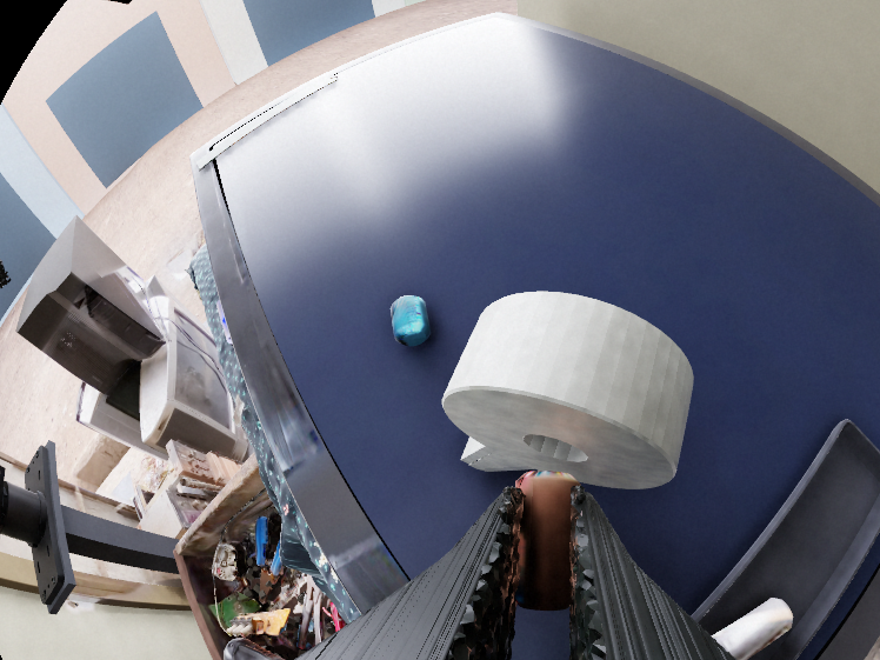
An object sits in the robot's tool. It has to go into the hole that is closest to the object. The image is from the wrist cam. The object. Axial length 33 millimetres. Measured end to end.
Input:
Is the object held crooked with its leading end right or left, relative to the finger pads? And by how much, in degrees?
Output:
0°
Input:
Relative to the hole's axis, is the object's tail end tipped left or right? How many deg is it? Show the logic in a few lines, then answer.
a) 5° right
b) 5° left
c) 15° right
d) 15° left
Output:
Leading end at [548, 474]
30 mm back along its center line: [543, 595]
If it were straight, that would be at [509, 589]
The difference has a component of 33.9 px right
At about 4.23 px/mm, that's 33.9 / 4.23 = 8.0 mm
Its tail end leans asin(8.0 / 30) = 15° that way, so its leading end points left
Answer: c
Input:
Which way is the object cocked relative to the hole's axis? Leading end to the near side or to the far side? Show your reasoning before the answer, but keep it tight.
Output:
If it were straight, the object would be seen about 78° from end-on
It's seen about 81° from end-on
Its tail end leans 81 - 78 = 3° to the far side, so its leading end points to the near side
Answer: near side
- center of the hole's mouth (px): [554, 448]
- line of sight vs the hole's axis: 74°
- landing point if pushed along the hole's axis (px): [557, 447]
